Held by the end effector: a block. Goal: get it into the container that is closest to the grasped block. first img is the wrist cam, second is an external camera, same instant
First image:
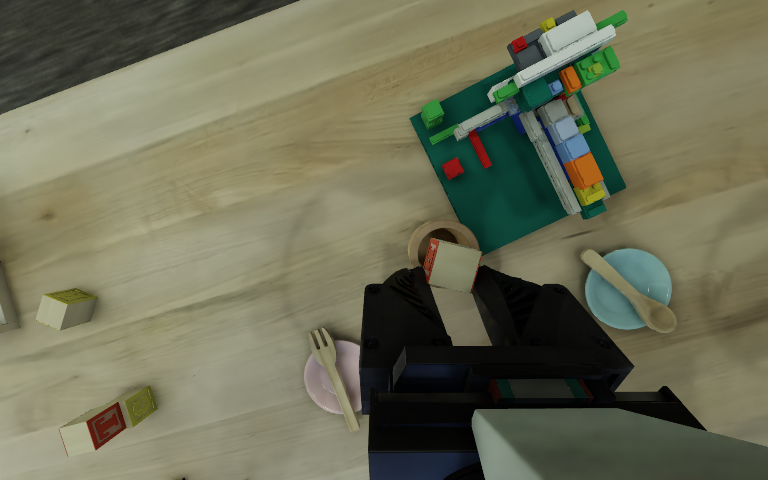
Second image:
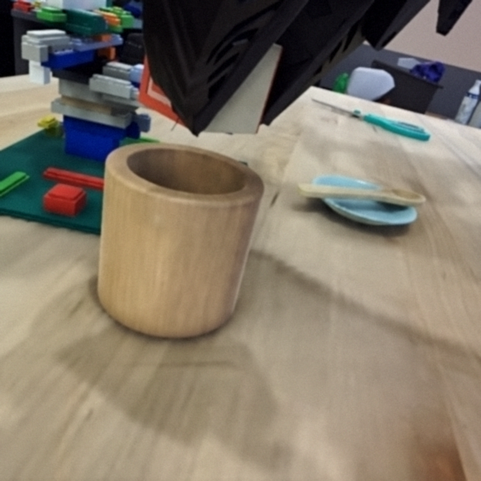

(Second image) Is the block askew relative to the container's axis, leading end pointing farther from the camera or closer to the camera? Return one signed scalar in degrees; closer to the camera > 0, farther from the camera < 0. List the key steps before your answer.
If it were straight, the block would be seen about 77° from end-on
It's seen about 78° from end-on
Its tail end leans 78 - 77 = 1° farther from the camera, so its leading end points closer to the camera
So: +1

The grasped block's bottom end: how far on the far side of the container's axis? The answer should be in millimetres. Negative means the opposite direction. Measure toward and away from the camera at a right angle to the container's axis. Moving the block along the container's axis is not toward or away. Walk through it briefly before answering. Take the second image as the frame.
Leading end at (198, 118), container at (188, 168)
Gap along the axis ≈ 19.6 mm
Pushed straight in, it lands at (190, 172)
Its miss has a component of 3.6 px closer to the camera
Scale that way ≈ 0.95 px/mm
Offset = 3.6 / 0.95 = 3.8 mm
So: -3.8

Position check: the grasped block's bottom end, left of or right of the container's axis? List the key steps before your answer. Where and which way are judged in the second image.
Leading end at (198, 118), container at (188, 168)
Gap along the axis ≈ 19.6 mm
Pushed straight in, it lands at (190, 172)
Its miss has a component of 2.2 px right
Scale that way ≈ 2.76 px/mm
Offset = 2.2 / 2.76 = 0.8 mm
So: Right
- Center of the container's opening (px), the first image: (444, 254)
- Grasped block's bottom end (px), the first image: (445, 260)
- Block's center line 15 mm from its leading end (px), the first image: (449, 264)
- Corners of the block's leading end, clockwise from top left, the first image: (430, 237), (469, 246), (459, 283), (421, 273)
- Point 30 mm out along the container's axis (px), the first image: (451, 258)
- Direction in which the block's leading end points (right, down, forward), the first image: [0.00, -0.09, 1.00]
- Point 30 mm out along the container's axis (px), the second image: (201, 84)
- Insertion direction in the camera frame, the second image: [-0.21, 0.86, 0.47]
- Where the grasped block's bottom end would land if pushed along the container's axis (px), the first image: (441, 257)

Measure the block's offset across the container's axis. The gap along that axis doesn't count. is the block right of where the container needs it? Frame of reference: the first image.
no

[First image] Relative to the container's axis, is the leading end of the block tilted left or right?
Left

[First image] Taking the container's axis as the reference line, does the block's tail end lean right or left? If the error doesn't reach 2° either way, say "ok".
Right
